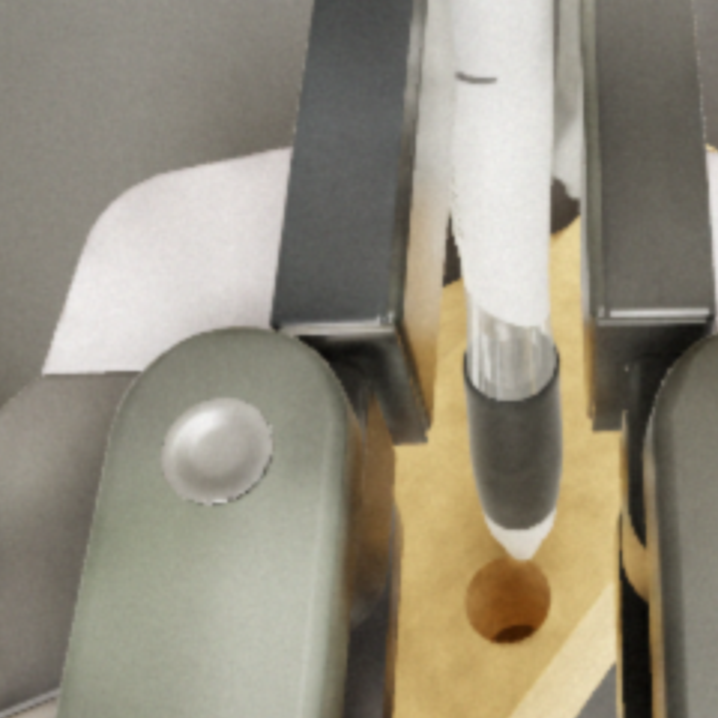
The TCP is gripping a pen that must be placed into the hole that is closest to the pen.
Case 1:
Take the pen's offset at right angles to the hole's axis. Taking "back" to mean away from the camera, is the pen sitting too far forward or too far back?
too far back
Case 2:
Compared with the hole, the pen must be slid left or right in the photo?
Left
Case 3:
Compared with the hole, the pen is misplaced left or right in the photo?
Right
